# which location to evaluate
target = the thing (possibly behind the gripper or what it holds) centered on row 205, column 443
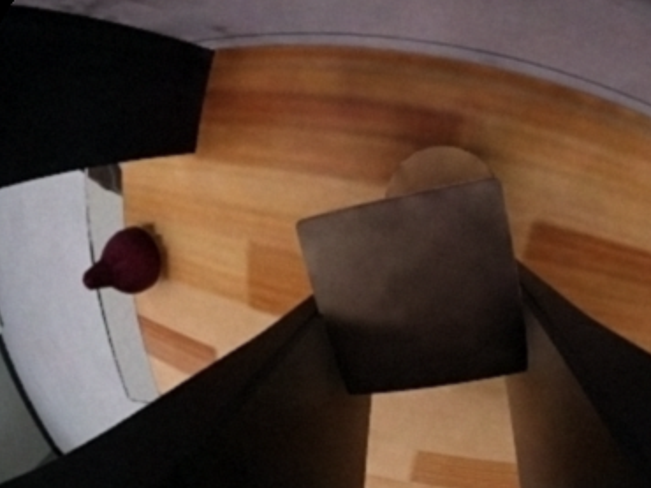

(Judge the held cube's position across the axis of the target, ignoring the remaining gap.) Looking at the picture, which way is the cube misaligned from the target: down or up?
Down
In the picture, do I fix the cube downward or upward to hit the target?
Fix it upward in the picture.
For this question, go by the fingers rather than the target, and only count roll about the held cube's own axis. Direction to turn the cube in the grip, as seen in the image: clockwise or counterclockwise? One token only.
clockwise
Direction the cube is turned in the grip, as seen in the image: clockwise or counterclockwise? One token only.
counterclockwise
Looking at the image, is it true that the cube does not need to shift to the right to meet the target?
No
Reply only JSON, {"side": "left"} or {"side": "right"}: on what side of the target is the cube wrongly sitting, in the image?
{"side": "left"}
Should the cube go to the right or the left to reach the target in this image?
The right
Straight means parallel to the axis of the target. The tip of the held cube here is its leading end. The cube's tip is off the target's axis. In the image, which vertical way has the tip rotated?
Down
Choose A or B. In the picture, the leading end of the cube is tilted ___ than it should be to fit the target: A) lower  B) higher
A
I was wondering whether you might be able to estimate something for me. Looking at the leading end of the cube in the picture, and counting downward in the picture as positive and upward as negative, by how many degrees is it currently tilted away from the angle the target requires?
+5°
